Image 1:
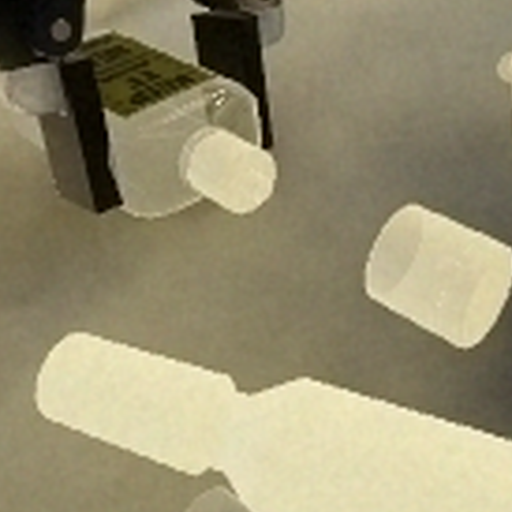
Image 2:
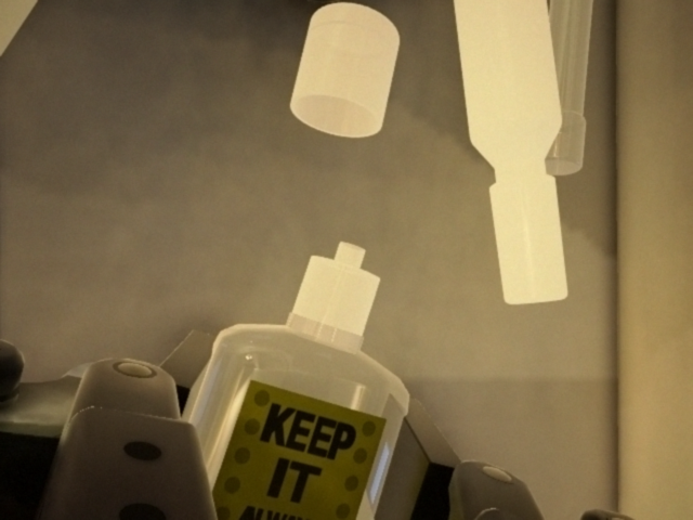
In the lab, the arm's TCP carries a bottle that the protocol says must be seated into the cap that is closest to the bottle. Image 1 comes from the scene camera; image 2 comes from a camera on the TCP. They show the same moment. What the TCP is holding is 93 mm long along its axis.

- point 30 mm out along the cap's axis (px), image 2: x=308, y=236
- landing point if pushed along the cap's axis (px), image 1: x=372, y=245

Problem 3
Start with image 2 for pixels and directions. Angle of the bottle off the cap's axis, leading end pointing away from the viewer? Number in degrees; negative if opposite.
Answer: -2
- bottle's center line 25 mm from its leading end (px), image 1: x=199, y=153
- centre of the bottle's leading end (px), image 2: x=352, y=246
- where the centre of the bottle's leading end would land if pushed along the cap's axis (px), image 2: x=380, y=116
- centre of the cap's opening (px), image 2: x=336, y=116

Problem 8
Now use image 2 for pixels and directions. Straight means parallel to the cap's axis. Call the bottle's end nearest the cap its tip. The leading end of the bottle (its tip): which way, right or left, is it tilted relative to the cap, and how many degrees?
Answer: Right, 6°
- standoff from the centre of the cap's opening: 0.0312 m
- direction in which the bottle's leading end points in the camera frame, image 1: [0.69, 0.33, -0.64]
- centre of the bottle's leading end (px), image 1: x=263, y=189

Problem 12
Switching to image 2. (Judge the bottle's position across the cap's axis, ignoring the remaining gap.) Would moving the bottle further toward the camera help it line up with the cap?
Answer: No

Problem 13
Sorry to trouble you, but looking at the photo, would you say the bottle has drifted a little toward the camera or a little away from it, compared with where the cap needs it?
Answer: toward
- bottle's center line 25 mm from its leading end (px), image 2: x=316, y=355
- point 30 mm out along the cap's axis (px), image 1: x=294, y=200
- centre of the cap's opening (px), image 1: x=396, y=252

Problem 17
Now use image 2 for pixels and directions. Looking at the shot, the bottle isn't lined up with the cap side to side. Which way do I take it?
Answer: Left

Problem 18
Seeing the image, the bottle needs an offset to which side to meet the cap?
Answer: The left
